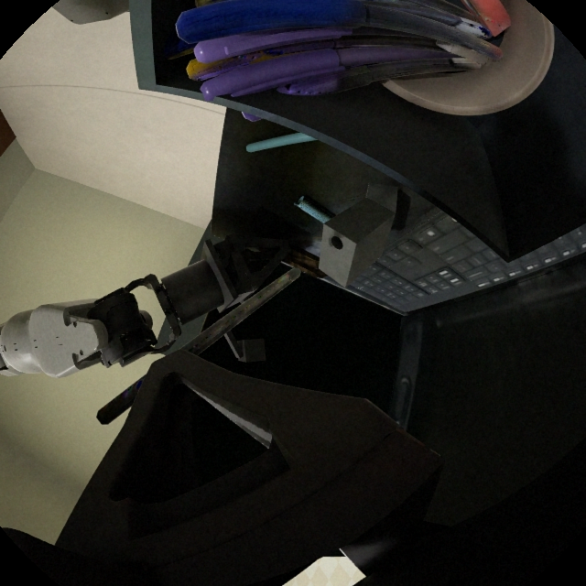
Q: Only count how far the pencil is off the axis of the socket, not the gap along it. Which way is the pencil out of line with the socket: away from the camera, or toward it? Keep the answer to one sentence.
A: It is out of line away from the camera.
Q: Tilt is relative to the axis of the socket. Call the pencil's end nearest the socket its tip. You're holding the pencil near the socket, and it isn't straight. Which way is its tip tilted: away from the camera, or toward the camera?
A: away
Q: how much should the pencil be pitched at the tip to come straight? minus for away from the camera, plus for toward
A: +22.7°
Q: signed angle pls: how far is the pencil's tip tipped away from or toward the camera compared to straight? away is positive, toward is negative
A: +22.7°
